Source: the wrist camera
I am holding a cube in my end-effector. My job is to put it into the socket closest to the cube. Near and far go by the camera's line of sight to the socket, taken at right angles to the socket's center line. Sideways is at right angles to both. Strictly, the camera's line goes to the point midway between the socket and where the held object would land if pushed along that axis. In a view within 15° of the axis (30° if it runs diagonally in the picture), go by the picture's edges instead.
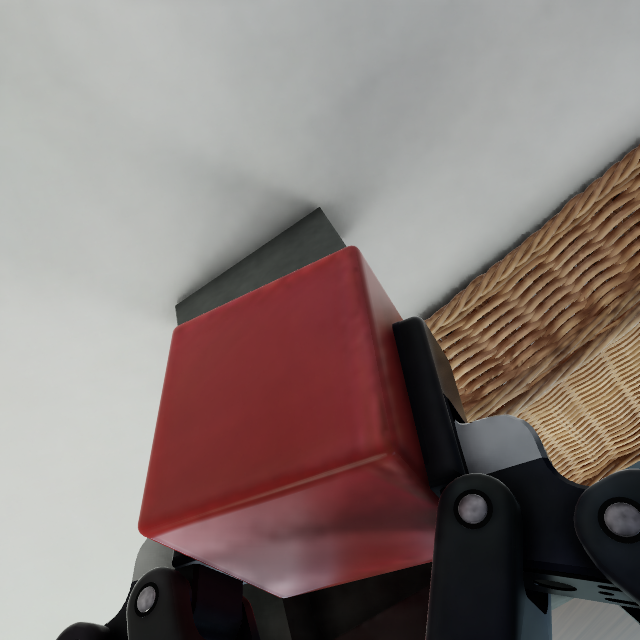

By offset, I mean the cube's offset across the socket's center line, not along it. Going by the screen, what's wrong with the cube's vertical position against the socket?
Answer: It's high

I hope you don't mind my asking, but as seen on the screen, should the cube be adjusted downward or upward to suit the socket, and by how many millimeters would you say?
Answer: Downward, 9 mm

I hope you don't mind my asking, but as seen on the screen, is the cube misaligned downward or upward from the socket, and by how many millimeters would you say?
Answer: Upward, 9 mm

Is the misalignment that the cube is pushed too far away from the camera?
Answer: No

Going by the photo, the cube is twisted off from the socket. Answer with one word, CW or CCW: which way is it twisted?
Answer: CW

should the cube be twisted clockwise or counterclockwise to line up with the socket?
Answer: counterclockwise
